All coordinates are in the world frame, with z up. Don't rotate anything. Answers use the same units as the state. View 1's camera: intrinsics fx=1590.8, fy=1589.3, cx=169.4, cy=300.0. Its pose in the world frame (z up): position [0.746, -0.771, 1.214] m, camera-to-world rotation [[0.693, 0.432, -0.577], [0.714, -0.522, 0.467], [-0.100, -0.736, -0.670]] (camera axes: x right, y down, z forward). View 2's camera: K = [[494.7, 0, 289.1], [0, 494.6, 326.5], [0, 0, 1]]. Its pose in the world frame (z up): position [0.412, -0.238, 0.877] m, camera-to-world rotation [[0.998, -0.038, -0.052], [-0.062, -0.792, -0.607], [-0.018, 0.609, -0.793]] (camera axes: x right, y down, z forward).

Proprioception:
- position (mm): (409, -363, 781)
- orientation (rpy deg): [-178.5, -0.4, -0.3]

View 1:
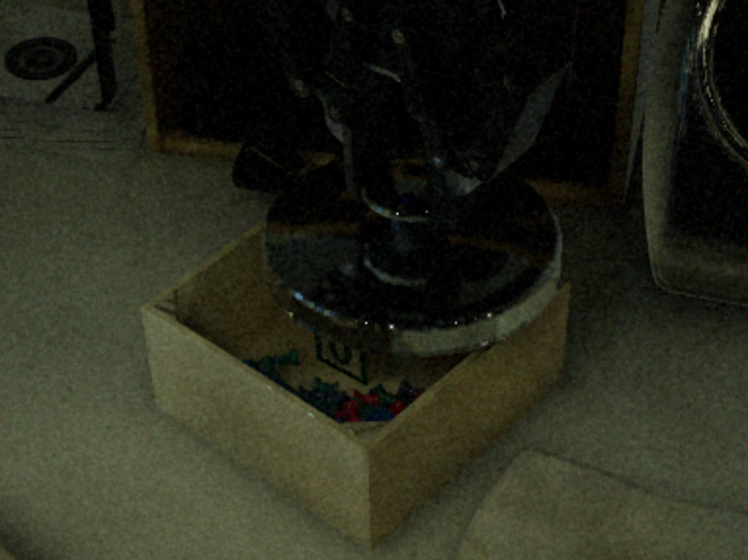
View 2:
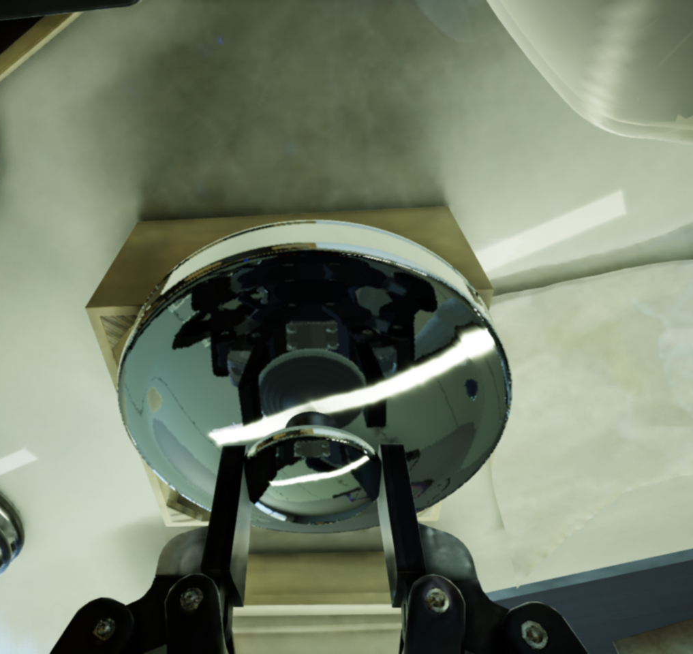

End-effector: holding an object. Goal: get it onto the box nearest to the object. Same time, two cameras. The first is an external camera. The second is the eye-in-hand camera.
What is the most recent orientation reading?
[-178.5, -0.4, -0.3]
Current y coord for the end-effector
-363 mm
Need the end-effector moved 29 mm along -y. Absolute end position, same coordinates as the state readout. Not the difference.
(409, -392, 781)
